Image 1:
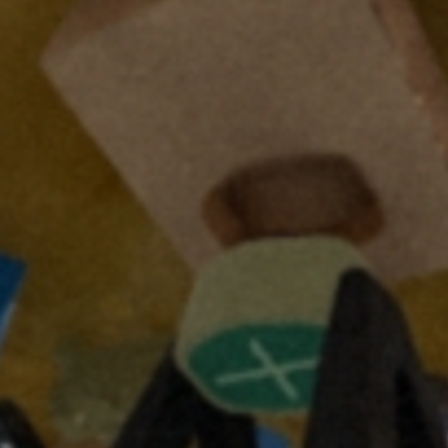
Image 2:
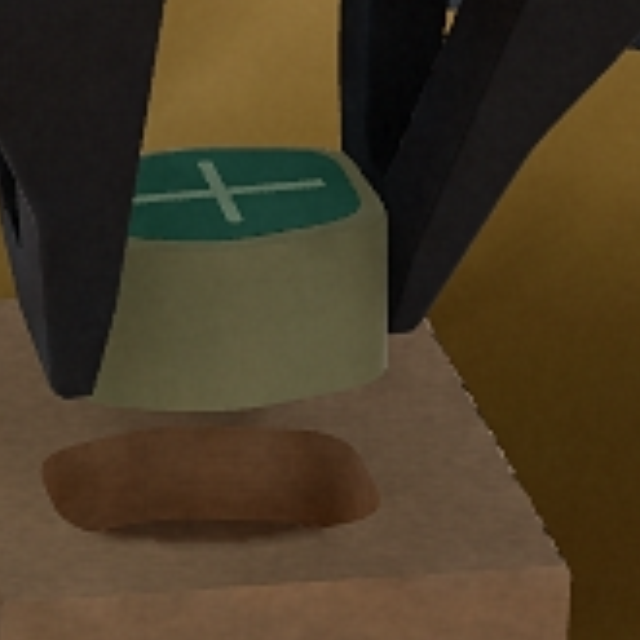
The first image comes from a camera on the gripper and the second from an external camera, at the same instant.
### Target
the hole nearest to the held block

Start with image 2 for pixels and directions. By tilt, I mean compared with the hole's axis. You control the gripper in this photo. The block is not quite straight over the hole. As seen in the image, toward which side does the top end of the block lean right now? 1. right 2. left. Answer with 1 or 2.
2

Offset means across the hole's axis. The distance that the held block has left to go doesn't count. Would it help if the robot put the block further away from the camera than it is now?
Yes

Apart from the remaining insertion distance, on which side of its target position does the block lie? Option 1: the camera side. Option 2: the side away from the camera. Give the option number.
1
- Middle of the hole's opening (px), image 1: [291, 215]
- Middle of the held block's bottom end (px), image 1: [287, 293]
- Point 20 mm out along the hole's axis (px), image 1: [276, 299]
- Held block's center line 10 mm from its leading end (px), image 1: [278, 339]
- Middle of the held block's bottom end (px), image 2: [216, 353]
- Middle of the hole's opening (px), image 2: [209, 483]
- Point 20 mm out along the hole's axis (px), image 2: [216, 288]
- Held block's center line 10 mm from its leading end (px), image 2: [216, 254]
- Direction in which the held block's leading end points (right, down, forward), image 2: [0.01, 0.90, 0.44]
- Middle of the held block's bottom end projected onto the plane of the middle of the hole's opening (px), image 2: [211, 501]
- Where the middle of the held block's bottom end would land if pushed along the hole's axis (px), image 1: [297, 230]

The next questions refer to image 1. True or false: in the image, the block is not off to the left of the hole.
True
